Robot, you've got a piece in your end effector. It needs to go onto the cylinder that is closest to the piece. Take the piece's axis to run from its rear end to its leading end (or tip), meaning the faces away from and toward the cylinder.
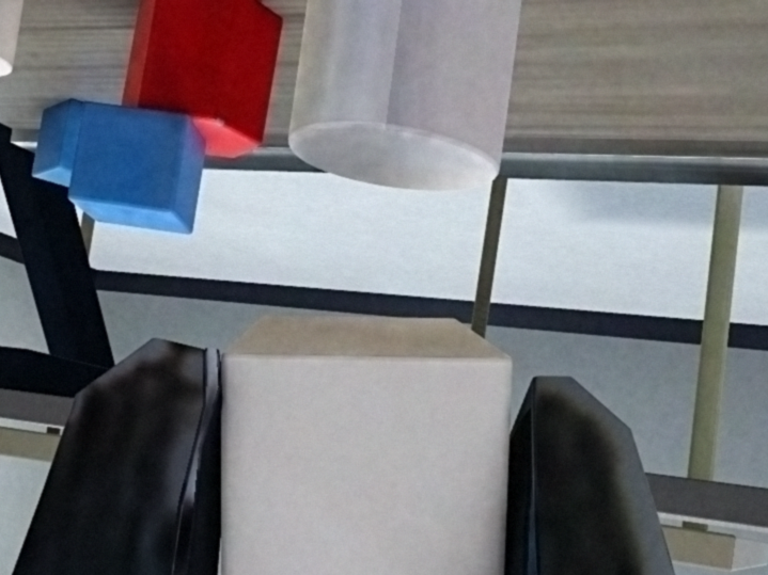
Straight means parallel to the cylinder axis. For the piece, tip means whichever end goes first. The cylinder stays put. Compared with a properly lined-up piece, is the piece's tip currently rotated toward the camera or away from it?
The tip is rotated 12° toward the camera.
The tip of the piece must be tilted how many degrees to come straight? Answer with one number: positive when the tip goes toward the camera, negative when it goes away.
-12°
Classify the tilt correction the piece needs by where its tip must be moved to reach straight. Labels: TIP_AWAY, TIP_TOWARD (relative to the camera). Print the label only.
TIP_AWAY
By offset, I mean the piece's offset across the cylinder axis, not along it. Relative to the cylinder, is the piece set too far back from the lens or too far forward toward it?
Too far forward toward the lens, 18 mm.
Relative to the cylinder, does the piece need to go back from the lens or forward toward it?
Back from the lens, 18 mm.
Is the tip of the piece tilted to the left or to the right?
The tip is tilted to the left.
